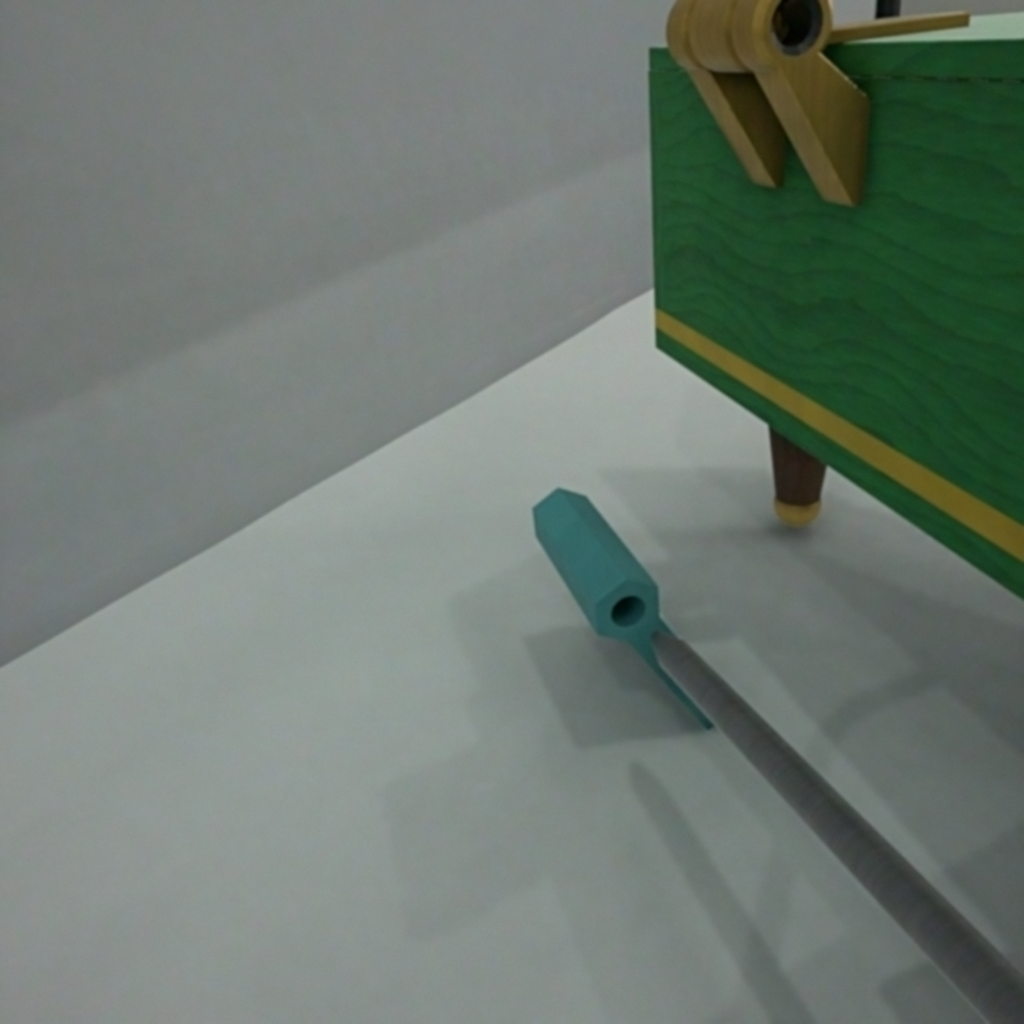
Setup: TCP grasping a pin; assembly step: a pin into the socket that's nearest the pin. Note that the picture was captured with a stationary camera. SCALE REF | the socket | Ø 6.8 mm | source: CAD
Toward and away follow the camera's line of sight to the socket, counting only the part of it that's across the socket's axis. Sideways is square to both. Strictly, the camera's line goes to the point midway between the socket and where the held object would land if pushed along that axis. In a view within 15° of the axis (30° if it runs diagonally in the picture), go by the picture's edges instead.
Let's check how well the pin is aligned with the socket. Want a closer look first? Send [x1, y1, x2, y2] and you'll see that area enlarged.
[550, 580, 710, 740]
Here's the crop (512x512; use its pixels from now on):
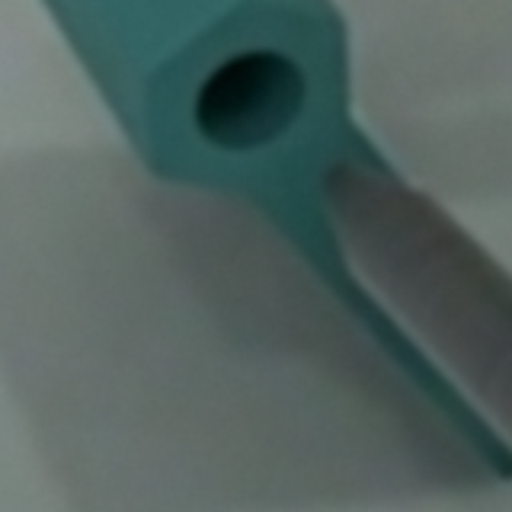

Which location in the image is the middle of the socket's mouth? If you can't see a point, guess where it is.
[250, 100]

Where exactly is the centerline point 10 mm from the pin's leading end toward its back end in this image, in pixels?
[421, 264]

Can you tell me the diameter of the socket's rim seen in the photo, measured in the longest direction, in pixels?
118

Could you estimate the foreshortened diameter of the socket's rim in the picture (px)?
91

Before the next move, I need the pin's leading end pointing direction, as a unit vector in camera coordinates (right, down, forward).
[-0.30, -0.33, 0.90]

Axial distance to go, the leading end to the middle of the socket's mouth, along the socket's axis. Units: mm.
7.2 mm

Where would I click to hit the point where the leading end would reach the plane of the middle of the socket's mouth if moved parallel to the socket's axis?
[288, 110]

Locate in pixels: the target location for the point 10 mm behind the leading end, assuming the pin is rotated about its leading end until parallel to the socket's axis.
[413, 282]

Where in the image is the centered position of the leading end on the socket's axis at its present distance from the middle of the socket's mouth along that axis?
[299, 169]

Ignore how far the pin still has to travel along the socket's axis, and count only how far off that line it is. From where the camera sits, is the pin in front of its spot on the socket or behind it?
behind

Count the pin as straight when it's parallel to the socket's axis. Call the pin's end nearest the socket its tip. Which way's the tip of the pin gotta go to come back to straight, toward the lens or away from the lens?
Toward

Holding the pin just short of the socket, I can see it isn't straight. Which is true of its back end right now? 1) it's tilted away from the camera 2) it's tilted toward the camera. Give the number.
2

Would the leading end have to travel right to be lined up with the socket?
No

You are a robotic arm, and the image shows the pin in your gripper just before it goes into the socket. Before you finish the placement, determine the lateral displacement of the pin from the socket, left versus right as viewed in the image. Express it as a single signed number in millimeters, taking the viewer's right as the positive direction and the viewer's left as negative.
+1.5 mm

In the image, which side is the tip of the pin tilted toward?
Left

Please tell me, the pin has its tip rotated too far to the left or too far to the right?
Too far to the left.

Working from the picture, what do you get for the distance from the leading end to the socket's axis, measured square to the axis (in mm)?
2.7
